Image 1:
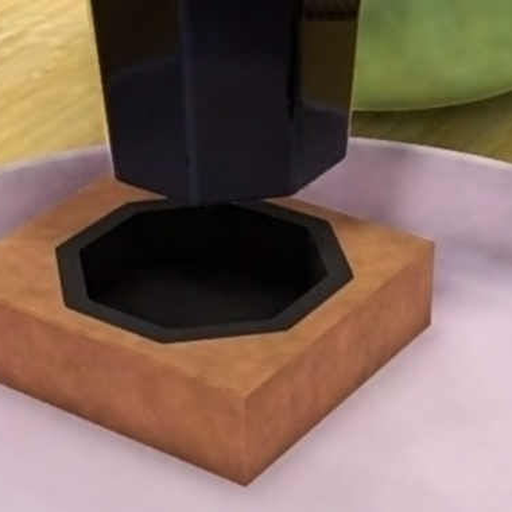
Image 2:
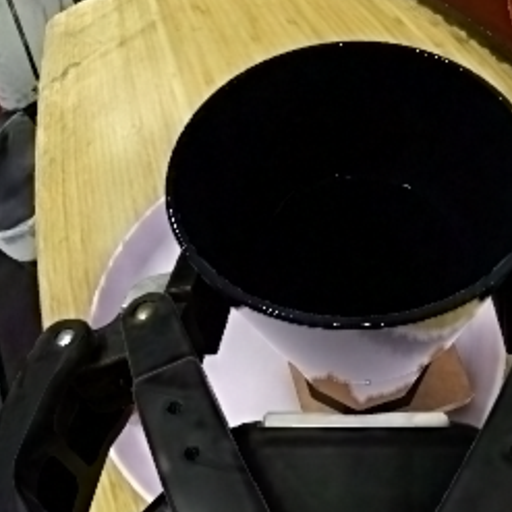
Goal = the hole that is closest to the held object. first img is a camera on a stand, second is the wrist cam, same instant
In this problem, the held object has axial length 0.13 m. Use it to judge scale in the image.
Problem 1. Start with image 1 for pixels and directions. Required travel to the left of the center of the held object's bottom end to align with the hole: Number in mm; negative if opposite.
5.6
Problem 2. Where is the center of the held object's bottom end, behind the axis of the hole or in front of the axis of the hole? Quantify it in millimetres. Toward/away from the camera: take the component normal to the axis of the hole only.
behind, 3.7 mm
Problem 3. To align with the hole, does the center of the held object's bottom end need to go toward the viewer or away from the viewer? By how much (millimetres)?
toward, 3.7 mm
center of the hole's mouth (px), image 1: (201, 262)
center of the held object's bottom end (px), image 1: (224, 149)
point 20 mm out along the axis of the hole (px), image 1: (199, 184)
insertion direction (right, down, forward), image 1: [0.03, 0.85, 0.53]
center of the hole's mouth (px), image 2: (364, 353)
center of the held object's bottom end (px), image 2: (363, 351)
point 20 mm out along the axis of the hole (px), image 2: (363, 341)
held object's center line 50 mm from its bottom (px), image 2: (361, 306)
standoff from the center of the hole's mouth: 26.4 mm
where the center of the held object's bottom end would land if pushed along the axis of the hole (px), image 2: (363, 366)
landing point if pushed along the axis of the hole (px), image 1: (226, 253)
